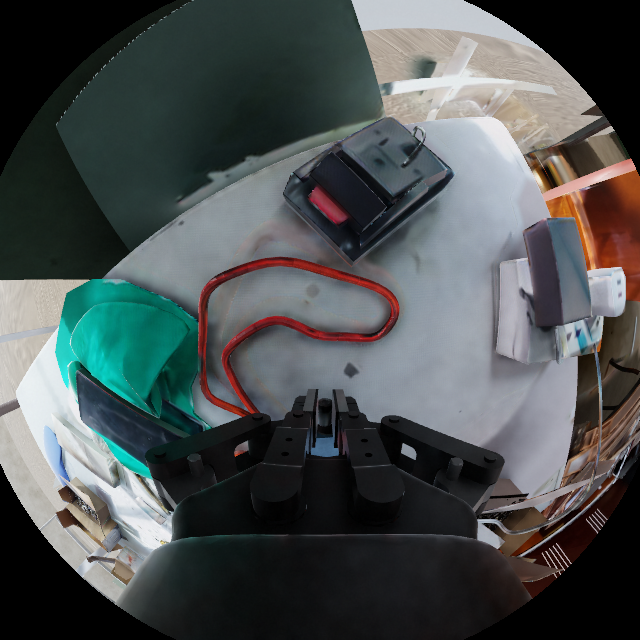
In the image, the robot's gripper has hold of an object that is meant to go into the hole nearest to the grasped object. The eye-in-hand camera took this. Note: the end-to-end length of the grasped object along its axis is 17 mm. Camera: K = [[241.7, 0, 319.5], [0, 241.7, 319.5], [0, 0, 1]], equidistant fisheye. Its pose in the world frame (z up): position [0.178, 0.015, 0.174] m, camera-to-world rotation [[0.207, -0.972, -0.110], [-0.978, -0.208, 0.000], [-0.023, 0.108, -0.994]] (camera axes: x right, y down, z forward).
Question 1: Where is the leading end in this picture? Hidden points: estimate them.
[324, 423]
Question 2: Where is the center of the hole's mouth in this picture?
[327, 428]
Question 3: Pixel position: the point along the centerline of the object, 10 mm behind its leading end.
[325, 411]
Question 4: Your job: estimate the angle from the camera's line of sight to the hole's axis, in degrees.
58
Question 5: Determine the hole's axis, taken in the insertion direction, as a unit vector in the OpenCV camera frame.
[-0.02, 0.99, 0.11]
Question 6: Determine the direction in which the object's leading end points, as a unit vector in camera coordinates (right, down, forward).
[-0.02, 0.97, 0.23]
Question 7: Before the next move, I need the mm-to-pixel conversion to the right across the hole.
1.5
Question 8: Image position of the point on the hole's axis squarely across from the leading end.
[327, 425]
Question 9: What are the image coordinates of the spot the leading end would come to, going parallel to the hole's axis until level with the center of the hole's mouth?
[324, 426]
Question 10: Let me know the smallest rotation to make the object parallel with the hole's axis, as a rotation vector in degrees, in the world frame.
[-1, 7, 0]
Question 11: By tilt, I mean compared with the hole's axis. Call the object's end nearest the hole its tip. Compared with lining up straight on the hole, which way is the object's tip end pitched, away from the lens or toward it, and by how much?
Away from the lens, 7°
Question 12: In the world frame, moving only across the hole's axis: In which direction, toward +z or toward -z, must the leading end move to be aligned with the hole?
+z
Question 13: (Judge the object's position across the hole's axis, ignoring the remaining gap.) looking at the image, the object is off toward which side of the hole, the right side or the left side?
the left side
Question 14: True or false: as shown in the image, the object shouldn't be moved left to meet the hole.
True
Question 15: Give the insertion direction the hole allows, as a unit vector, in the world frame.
[-0.98, -0.18, 0.00]
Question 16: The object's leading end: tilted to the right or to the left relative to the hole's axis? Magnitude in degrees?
0°
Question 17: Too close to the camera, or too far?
Too far.
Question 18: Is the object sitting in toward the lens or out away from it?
out
